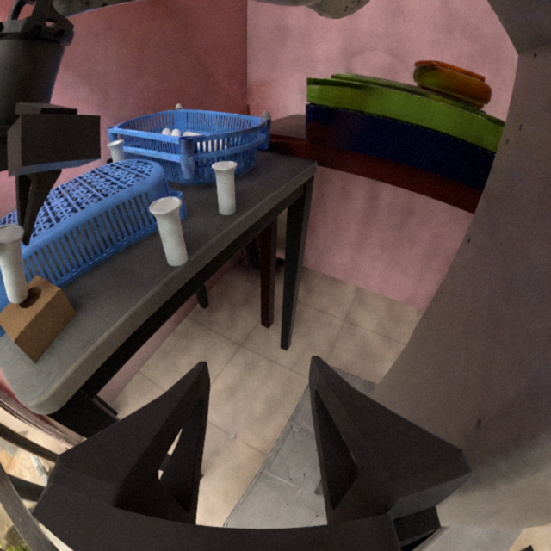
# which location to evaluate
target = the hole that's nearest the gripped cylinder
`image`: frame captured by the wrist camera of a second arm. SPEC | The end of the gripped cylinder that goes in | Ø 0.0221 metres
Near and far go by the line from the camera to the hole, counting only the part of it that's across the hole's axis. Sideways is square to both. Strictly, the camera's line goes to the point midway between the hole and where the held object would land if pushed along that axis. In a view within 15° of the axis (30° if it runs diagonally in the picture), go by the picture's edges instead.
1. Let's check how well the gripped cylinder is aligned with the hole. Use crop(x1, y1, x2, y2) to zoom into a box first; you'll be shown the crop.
crop(0, 180, 140, 320)
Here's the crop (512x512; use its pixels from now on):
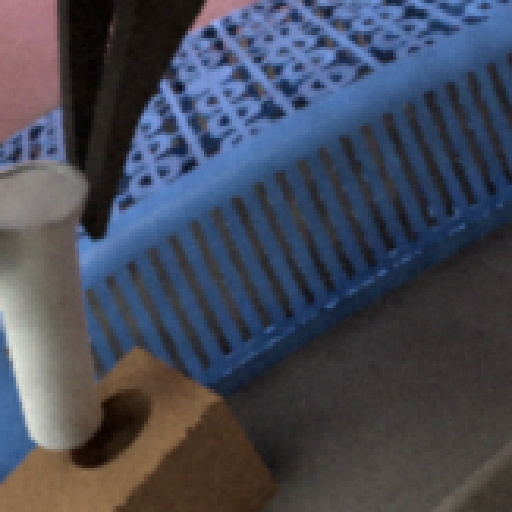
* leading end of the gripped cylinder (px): [65, 421]
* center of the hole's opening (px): [110, 427]
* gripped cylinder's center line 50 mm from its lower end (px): [35, 255]
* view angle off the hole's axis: 61°
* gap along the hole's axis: 6.0 mm
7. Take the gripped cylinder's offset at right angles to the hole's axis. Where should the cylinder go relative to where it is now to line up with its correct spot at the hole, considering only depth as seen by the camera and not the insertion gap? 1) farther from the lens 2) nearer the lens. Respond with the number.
2
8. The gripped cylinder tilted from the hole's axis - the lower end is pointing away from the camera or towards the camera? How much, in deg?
away, 16°
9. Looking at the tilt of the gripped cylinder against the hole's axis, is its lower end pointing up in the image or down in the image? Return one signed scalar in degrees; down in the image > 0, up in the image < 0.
19
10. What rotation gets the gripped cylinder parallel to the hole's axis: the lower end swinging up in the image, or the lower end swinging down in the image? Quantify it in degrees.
up, 19°
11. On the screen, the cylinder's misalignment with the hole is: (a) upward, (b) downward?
(b) downward
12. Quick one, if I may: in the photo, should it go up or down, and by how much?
Up, 9.5 mm
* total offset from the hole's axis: 12.5 mm
